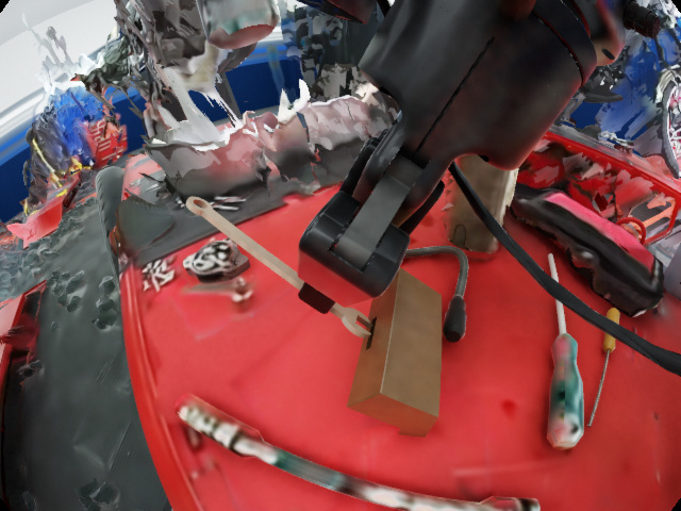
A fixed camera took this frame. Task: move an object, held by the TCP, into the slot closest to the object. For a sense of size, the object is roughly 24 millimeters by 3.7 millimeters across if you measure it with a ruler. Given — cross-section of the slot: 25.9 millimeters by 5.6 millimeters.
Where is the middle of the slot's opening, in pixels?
(371, 333)
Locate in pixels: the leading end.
(370, 331)
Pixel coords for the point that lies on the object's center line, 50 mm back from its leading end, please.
(307, 287)
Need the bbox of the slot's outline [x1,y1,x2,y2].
[365, 316, 377, 350]
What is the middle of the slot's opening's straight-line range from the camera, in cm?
19.1 cm
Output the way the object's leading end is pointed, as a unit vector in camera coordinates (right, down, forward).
[0.81, 0.58, 0.03]
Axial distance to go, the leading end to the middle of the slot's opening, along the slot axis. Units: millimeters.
1.1 mm
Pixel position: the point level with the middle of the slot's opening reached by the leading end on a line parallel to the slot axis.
(371, 332)
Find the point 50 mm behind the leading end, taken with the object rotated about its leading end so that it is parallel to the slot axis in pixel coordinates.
(304, 293)
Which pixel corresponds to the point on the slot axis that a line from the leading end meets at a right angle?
(370, 332)
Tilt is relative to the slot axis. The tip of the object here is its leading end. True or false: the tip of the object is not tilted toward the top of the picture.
True
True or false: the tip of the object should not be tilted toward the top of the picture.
False
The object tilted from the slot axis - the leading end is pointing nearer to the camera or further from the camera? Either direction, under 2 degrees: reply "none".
nearer
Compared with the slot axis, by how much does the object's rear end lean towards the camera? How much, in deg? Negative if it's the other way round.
-6.6
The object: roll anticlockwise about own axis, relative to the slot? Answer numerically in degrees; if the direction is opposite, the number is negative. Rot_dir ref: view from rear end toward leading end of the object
21.6
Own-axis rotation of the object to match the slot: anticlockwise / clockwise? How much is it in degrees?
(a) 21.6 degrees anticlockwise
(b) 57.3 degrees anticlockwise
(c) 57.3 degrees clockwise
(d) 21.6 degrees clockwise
d
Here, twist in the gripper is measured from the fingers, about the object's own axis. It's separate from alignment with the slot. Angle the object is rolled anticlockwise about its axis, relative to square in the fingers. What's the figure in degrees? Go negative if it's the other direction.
21.5
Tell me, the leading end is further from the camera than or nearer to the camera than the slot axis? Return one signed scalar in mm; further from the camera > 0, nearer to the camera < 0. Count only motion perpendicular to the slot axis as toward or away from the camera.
0.1
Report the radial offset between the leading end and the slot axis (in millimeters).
0.6 mm
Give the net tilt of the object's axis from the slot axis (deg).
8.1 degrees
